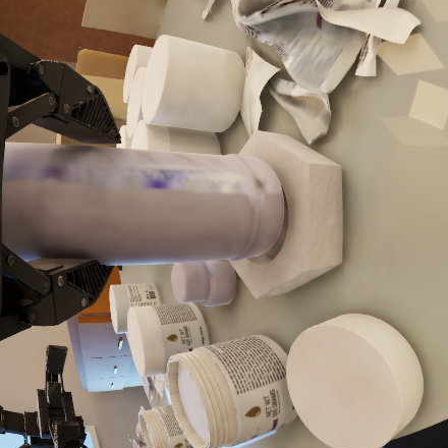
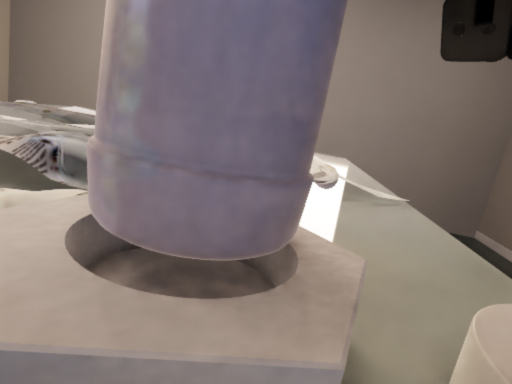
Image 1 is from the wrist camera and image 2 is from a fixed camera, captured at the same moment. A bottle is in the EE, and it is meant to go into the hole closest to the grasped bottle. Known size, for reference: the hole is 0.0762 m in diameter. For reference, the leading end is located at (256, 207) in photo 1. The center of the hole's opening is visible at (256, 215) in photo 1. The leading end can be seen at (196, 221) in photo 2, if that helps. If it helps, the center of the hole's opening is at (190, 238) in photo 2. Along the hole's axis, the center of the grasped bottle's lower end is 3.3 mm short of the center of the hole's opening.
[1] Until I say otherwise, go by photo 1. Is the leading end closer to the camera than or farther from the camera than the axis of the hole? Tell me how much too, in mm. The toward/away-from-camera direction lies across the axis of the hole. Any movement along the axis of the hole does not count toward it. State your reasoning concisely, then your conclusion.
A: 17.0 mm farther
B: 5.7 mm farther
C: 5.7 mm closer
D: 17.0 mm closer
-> Photo 1: leading end at (256, 207), hole at (256, 215)
Photo 2: leading end at (196, 221), hole at (190, 238)
Let g be the gap along the axis, d the offset away from photo 1's camera, and s the offset downward in photo 1
s ≈ -6.5 mm
In photo 1 it looks -0.6 mm out along the axis: 0.82 g + 0.57 d + 0.01 s = -0.6
In photo 2 it looks 1.4 mm across the axis (right is positive): -0.85 d + 0.53 s = 1.4
Solving: g = 3.3 mm, d = -5.7 mm
Answer: C
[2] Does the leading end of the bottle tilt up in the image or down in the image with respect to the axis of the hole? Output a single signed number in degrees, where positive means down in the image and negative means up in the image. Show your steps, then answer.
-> Leading end at (256, 207)
50 mm back along its center line: (195, 207)
If it were straight, that would be at (194, 207)
The difference has a component of 0.5 px down in the image
At about 1.49 px/mm, that's 0.5 / 1.49 = 0.3 mm
Its rear end leans asin(0.3 / 50) = 0° that way
Answer: 0
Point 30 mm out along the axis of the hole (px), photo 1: (221, 216)
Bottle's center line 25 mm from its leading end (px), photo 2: (207, 155)
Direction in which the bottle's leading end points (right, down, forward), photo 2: [-0.19, 0.96, 0.22]
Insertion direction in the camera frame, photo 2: [-0.18, 0.96, 0.22]
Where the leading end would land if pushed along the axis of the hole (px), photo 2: (195, 230)
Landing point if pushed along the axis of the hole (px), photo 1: (260, 206)
